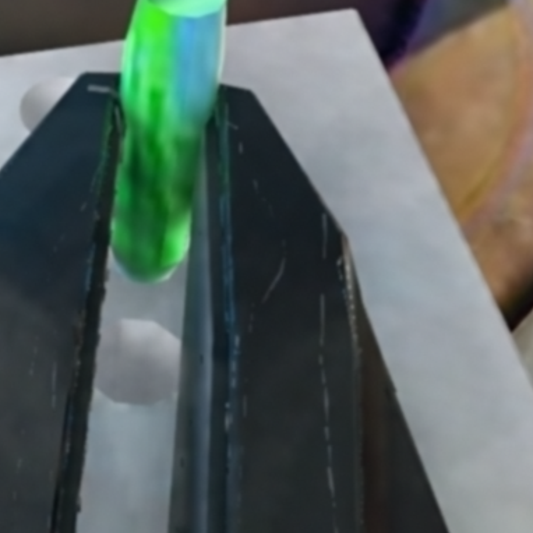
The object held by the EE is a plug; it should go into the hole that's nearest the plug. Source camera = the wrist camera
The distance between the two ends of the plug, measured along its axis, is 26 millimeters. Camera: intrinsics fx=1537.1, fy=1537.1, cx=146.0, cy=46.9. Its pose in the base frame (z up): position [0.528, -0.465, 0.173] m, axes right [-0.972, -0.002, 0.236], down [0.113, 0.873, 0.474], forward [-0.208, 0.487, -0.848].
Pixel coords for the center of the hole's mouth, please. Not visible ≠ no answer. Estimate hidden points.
[136, 361]
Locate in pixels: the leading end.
[143, 261]
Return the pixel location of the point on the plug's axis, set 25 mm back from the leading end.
[188, 8]
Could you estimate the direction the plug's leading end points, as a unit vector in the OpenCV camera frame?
[-0.12, 0.79, 0.60]
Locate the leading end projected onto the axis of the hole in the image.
[156, 213]
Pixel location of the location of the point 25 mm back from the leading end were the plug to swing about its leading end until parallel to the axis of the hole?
[172, 48]
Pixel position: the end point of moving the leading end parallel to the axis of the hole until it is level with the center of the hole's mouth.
[124, 407]
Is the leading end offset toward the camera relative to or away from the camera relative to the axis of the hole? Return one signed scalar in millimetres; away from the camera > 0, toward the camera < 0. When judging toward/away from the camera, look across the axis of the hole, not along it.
-4.9
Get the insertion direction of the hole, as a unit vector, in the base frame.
[0.00, 0.95, -0.32]
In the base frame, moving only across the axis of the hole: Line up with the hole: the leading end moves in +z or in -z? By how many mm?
-z, 4.2 mm
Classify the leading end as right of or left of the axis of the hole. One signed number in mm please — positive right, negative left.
-0.5
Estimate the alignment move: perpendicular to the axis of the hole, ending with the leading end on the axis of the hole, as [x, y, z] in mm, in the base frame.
[-2.1, -1.4, -4.2]
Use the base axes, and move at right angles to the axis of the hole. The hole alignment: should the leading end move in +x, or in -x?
-x
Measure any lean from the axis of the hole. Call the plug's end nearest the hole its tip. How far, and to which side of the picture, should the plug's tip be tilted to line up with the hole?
2° to the right
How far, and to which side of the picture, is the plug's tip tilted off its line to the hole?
2° to the left
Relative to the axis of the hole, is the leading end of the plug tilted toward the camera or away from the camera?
Toward
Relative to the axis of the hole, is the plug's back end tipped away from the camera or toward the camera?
Away
